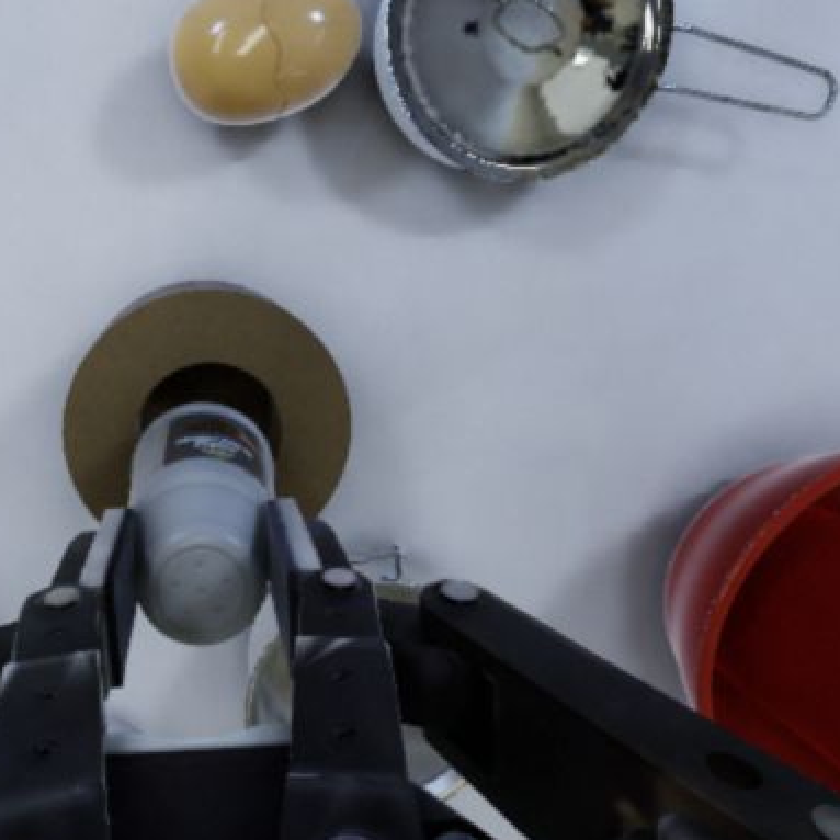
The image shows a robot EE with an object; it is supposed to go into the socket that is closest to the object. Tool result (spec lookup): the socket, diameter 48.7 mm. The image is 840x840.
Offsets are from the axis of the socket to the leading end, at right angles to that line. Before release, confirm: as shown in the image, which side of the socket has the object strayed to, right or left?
Left

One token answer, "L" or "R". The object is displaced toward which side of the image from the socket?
L

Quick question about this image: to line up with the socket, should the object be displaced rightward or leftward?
It should be displaced rightward.

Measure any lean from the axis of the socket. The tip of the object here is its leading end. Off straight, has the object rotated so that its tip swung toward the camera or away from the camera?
Away from the camera

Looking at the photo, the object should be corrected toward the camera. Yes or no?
Yes

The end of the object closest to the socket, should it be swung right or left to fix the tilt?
It should be swung left.

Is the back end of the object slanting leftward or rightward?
It slants leftward.
